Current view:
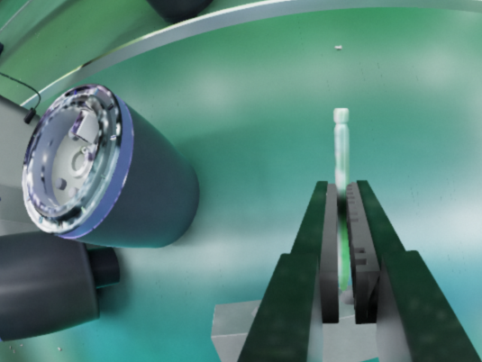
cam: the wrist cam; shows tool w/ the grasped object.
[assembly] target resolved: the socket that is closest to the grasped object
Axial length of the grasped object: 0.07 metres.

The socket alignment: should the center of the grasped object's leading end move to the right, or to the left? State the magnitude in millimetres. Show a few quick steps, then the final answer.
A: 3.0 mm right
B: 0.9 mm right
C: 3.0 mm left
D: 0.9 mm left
Leading end at (343, 293), socket at (351, 297)
Gap along the axis ≈ 0.9 mm
Pushed straight in, it lands at (343, 294)
Its miss has a component of 7.6 px to the left
Scale that way ≈ 2.52 px/mm
Offset = 7.6 / 2.52 = 3.0 mm
Answer: A

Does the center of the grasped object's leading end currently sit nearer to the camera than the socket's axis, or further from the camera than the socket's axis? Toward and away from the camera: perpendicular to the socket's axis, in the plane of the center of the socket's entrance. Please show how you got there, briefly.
Leading end at (343, 293), socket at (351, 297)
Gap along the axis ≈ 0.9 mm
Pushed straight in, it lands at (343, 294)
Its miss has a component of 2.5 px further from the camera
Scale that way ≈ 1.53 px/mm
Offset = 2.5 / 1.53 = 1.6 mm
Answer: further

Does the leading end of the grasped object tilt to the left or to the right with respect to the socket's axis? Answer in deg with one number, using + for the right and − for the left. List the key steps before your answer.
Leading end at (343, 293)
50 mm back along its center line: (342, 169)
If it were straight, that would be at (339, 169)
The difference has a component of 2.9 px to the right
At about 3.04 px/mm, that's 2.9 / 3.04 = 1.0 mm
Its back end leans asin(1.0 / 50) = 1° that way, so its leading end points to the left
Answer: -1
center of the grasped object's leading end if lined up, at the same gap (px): (351, 295)
